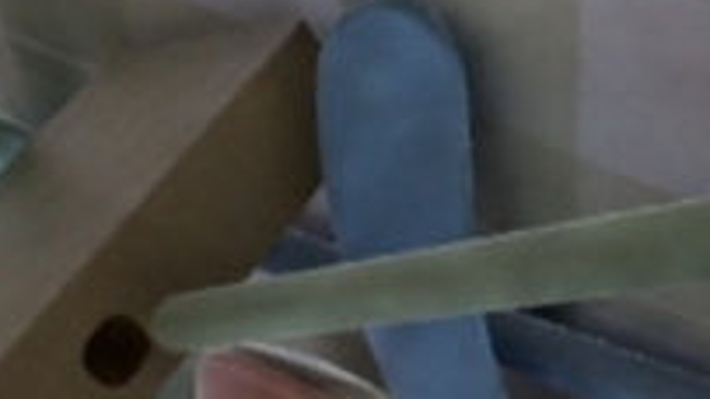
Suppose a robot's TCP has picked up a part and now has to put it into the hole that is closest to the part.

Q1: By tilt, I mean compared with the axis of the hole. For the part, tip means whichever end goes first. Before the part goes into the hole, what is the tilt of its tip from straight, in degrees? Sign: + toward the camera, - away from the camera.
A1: +3.5°
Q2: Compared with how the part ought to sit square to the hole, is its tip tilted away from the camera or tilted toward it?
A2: Toward it
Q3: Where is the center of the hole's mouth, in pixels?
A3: (116, 350)
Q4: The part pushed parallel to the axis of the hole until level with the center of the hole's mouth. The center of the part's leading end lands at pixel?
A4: (137, 326)
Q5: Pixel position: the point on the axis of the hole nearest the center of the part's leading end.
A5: (147, 349)
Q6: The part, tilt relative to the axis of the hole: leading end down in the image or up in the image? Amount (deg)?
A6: Down, 3.7°
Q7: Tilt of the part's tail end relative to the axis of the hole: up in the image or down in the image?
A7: Up
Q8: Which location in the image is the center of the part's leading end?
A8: (168, 324)
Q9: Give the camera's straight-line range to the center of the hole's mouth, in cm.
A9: 19.5 cm
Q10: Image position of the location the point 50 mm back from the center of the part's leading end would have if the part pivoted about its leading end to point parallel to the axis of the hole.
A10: (514, 306)
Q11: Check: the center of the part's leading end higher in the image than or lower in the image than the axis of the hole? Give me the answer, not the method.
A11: Higher
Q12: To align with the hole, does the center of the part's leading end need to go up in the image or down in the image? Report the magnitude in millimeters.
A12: Down, 2.3 mm
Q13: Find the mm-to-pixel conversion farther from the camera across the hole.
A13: 9.6
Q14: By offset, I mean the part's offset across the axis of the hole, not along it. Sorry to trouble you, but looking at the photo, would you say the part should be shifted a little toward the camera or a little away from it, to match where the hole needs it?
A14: toward
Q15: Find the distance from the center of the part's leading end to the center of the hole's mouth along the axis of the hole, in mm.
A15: 5.2 mm
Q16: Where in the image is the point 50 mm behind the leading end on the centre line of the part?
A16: (541, 266)
